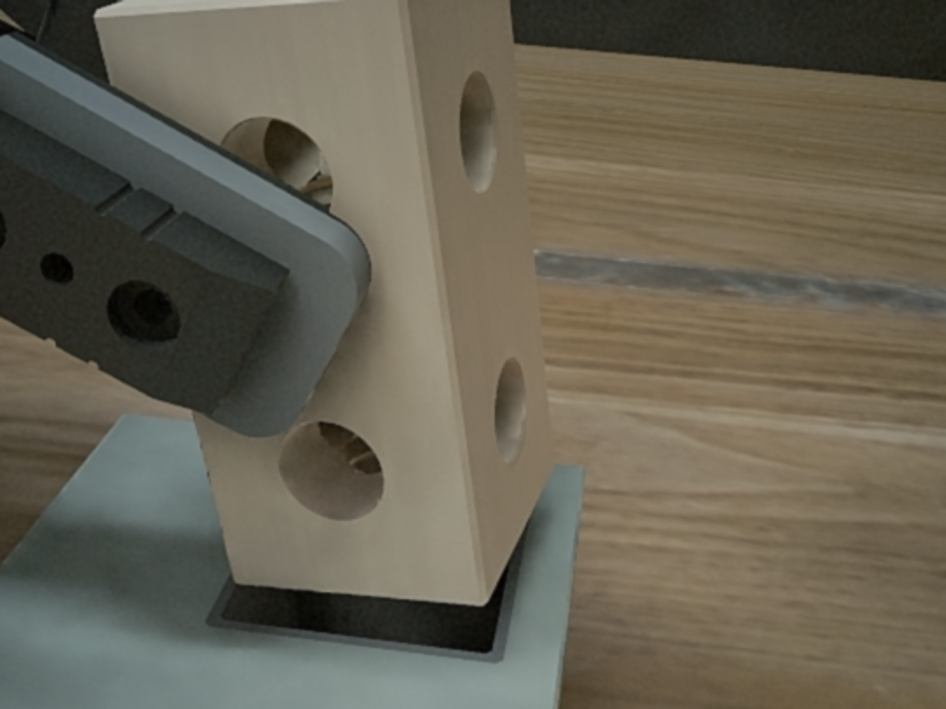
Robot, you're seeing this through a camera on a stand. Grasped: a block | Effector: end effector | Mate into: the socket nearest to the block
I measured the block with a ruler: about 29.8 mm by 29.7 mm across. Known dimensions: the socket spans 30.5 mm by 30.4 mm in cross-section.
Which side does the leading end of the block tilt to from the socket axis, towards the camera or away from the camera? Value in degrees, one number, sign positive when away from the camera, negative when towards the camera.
-4
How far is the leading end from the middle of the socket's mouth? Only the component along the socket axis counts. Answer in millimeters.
5.3 mm
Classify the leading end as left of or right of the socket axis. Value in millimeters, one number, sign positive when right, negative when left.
2.4
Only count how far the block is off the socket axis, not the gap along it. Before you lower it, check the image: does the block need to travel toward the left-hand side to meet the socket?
Yes
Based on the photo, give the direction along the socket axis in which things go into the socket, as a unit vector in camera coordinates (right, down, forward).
[-0.06, 0.86, 0.50]
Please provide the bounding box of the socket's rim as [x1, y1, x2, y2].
[218, 473, 522, 654]
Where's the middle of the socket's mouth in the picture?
(382, 555)
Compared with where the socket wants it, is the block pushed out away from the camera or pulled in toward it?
Pulled in
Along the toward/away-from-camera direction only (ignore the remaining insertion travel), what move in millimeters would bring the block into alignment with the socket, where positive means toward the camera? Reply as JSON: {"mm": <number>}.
{"mm": -0.9}
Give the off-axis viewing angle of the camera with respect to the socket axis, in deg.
53
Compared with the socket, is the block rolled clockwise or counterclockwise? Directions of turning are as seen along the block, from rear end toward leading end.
clockwise
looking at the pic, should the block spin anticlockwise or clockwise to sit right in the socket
anticlockwise
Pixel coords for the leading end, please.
(403, 523)
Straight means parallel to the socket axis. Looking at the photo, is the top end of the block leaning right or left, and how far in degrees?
Left, 9°
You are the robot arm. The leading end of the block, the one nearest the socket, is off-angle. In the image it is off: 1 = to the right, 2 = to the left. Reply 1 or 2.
1
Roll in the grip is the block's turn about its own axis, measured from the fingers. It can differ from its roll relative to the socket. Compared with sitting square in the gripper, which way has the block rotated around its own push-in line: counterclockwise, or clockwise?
It has rotated clockwise, by 7 degrees.
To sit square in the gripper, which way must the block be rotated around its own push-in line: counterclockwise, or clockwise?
It must be rotated counterclockwise, by 7 degrees.
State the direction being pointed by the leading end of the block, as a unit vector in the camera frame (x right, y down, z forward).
[0.10, 0.89, 0.45]
